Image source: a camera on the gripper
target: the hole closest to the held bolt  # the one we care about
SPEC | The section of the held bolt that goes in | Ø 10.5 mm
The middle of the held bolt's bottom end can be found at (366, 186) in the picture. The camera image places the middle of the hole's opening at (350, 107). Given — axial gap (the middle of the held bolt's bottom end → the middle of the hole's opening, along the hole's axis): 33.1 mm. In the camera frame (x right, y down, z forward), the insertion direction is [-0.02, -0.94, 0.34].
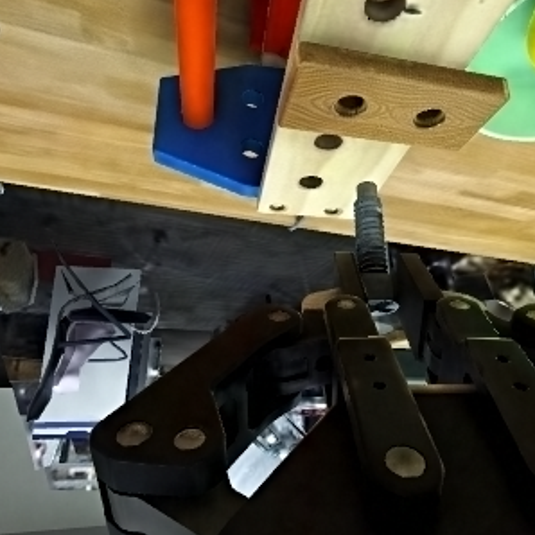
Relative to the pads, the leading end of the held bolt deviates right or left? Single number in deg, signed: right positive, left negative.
0
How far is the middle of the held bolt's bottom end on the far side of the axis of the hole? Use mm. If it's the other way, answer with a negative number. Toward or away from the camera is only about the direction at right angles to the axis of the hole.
8.4
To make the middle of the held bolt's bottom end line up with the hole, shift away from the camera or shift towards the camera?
towards
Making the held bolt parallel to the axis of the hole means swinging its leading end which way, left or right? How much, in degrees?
0°
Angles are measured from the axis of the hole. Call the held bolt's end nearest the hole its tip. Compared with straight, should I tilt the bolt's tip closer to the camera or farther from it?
Closer to the camera.
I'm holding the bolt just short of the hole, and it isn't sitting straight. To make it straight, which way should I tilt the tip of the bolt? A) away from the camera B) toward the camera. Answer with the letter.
B
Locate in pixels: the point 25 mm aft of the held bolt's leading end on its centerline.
(370, 241)
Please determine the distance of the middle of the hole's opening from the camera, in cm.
20.4 cm
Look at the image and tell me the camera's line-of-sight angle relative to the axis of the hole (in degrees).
52
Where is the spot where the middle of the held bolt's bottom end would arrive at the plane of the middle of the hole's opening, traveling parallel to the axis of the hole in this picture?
(361, 118)
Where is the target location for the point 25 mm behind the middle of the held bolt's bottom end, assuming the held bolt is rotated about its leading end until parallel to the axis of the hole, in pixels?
(370, 243)
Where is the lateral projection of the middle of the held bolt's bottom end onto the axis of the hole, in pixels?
(355, 177)
